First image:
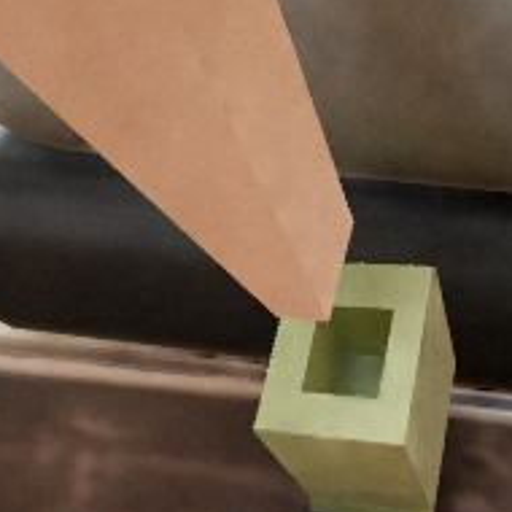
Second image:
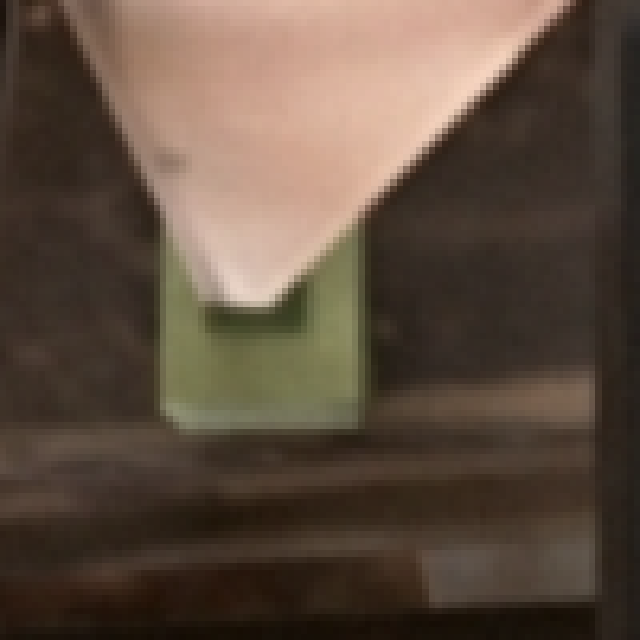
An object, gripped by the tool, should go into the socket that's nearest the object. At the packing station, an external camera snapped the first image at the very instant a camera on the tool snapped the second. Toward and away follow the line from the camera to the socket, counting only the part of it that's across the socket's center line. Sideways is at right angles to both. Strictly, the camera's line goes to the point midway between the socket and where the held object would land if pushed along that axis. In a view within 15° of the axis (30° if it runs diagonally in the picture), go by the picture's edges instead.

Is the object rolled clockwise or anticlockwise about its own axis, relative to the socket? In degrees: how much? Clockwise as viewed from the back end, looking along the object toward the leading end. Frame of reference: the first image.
clockwise, 3°
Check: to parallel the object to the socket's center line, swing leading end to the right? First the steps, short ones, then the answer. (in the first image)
Leading end at [316, 269]
30 mm back along its center line: [233, 147]
If it were straight, that would be at [255, 137]
The difference has a component of 24.9 px to the left
At about 8.32 px/mm, that's 24.9 / 8.32 = 3.0 mm
Its back end leans asin(3.0 / 30) = 6° that way, so its leading end points to the right
=> no
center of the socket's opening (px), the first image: [348, 350]
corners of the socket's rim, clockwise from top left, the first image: [320, 304], [394, 309], [378, 398], [300, 391]
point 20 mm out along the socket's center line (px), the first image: [322, 294]
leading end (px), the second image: [240, 237]
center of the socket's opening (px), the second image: [254, 267]
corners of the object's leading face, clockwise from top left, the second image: [210, 170], [276, 173], [271, 305], [202, 302]
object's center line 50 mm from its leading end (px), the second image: [259, 134]
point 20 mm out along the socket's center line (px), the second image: [248, 243]
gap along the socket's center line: 27.2 mm
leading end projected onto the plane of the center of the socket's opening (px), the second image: [249, 269]
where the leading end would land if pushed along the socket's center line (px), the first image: [352, 348]
